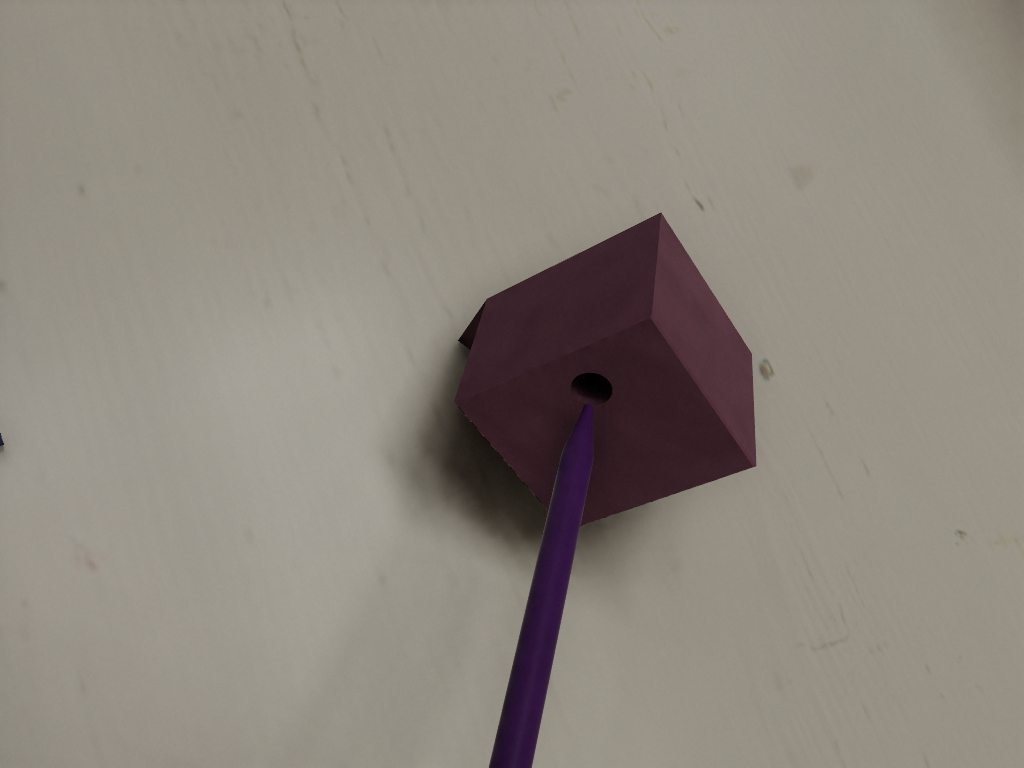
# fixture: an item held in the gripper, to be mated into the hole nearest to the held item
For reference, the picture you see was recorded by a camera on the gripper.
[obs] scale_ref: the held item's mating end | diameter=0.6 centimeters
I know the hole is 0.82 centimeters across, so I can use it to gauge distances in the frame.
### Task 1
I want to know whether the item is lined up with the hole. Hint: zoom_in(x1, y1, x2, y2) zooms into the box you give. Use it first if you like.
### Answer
zoom_in(490, 360, 680, 550)
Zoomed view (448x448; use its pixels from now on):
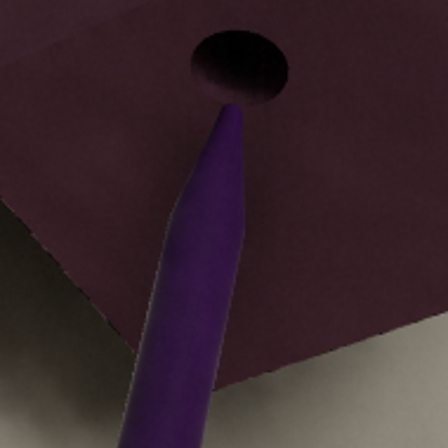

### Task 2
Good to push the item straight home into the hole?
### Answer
No. Swing the item's back end 2.3 deg to the right and 5.3 deg toward the viewer, pivoting on its leading end. Then slide it straight in.
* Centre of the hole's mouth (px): (239, 68)
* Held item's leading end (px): (232, 108)
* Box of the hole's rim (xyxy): [190, 30, 288, 106]
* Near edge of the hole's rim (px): (245, 30)
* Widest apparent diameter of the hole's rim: 99 px
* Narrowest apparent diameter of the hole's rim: 75 px
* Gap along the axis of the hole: 4.4 mm
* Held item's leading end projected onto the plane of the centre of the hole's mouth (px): (237, 74)
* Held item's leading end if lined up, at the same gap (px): (233, 102)
